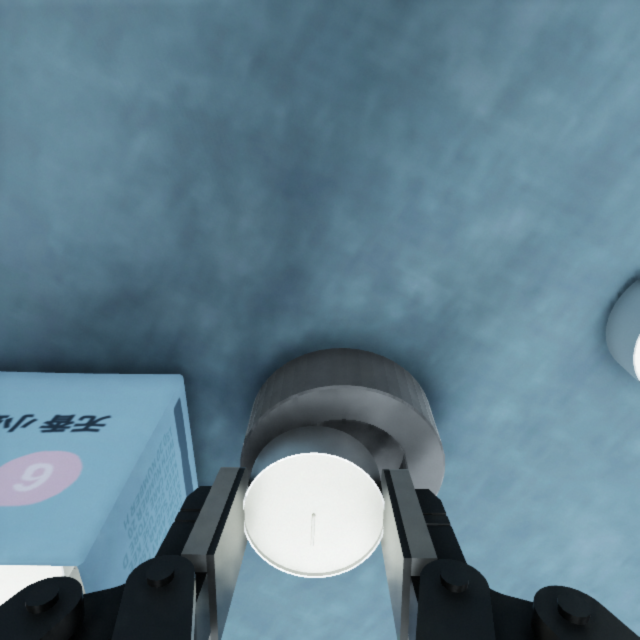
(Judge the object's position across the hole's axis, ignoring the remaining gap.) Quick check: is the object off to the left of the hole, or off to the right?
It's off to the left.

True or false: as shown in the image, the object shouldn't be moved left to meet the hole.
True

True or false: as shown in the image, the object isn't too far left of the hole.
False

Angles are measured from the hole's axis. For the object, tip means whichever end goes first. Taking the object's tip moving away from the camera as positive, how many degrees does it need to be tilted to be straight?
-11°
